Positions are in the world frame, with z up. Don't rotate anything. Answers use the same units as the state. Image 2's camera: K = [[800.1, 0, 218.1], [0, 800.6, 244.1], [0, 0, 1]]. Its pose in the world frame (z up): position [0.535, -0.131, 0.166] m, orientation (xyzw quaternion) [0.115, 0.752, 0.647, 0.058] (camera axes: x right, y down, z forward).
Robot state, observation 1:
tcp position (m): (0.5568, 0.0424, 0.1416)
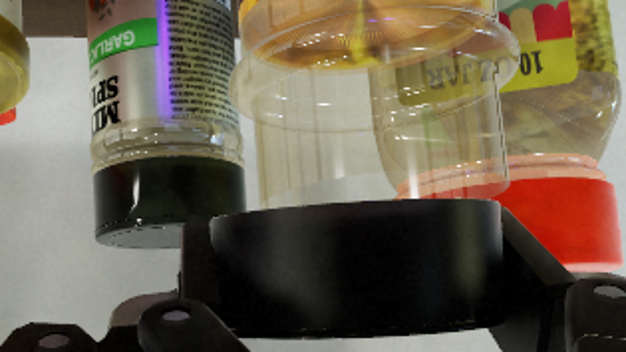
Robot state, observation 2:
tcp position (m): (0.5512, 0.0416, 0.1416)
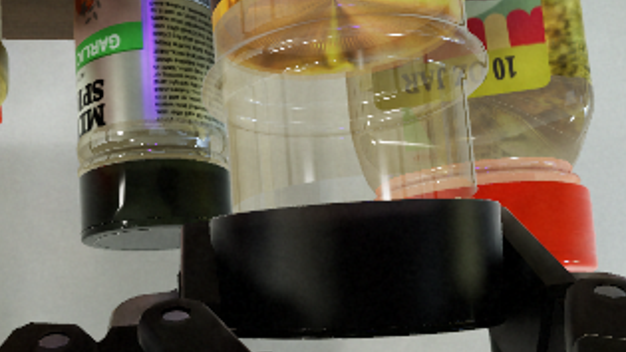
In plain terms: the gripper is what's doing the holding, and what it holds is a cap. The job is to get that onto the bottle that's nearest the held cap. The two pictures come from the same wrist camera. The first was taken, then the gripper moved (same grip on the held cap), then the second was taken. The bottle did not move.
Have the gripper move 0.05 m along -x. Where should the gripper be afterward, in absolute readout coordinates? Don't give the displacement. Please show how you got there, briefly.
Now at (0.5512, 0.0416, 0.1416)
Move by (-0.0500, 0.0000, 0.0000)
x: 0.5512 - 0.0500 = 0.5012
y: 0.0416 + 0.0000 = 0.0416
z: 0.1416 + 0.0000 = 0.1416
Final answer: (0.5012, 0.0416, 0.1416)
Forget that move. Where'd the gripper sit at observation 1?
(0.5568, 0.0424, 0.1416)
